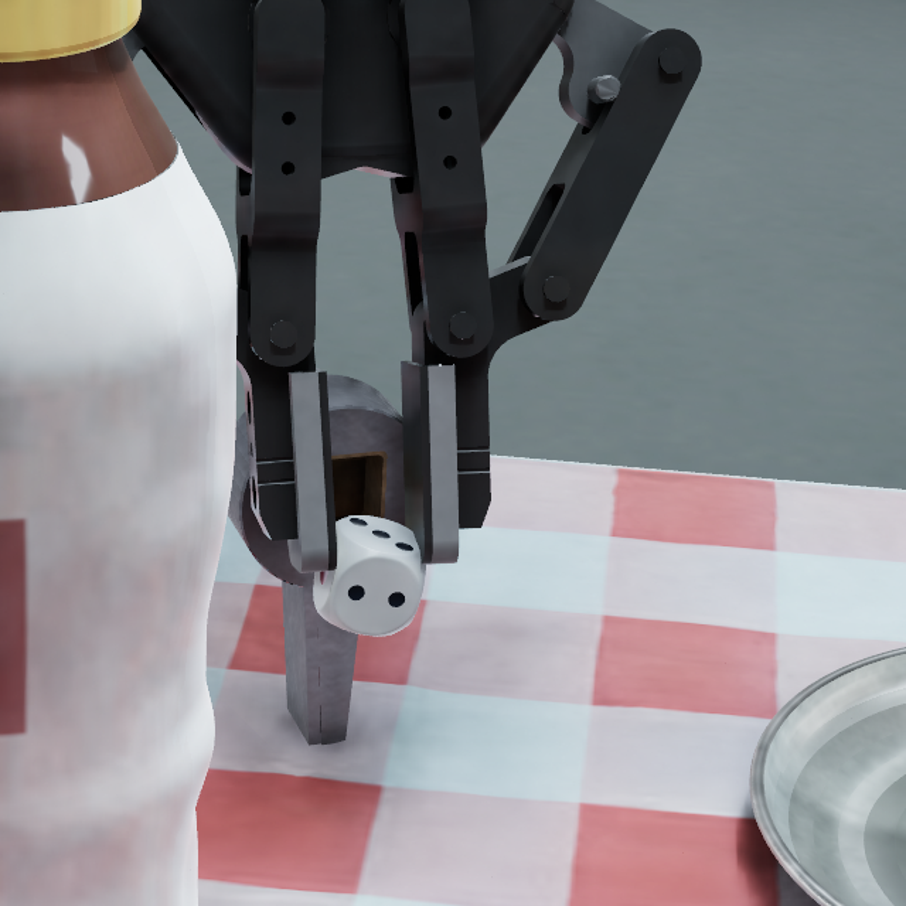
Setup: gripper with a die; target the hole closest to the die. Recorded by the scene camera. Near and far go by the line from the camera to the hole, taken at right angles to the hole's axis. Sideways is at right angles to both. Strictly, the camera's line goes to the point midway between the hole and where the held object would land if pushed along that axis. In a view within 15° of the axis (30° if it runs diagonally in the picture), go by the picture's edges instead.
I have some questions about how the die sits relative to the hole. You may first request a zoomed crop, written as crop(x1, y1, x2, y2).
crop(200, 430, 420, 650)
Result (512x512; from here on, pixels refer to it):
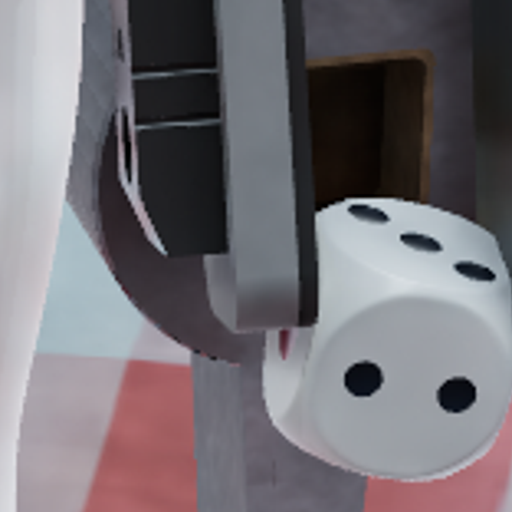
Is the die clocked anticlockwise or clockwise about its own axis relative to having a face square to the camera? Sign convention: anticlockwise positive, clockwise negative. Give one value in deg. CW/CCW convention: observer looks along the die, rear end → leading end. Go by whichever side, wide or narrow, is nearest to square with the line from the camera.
-32
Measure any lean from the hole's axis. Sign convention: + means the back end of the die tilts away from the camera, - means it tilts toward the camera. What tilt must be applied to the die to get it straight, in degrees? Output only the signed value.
+6
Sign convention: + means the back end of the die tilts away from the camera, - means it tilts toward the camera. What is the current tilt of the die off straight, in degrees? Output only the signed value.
-6
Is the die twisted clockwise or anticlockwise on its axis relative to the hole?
clockwise
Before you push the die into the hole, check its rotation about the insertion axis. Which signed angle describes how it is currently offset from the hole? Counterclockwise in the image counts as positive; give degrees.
-13°
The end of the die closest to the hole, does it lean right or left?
It leans right.
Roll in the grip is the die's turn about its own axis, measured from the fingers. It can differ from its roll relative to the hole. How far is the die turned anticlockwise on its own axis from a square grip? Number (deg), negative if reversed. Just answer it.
-15
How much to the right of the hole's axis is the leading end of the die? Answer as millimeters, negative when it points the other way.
-2
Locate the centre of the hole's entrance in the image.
(321, 162)
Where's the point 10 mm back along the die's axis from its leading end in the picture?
(396, 345)
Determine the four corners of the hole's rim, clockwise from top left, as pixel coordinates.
(223, 76), (426, 55), (417, 246), (216, 269)
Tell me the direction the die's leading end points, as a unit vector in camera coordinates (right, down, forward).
[-0.18, -0.40, 0.90]
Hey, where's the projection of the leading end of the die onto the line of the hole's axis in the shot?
(407, 285)
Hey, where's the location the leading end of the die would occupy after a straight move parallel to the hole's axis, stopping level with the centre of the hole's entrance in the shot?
(292, 168)
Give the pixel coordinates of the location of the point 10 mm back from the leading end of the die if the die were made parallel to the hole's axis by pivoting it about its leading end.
(415, 346)
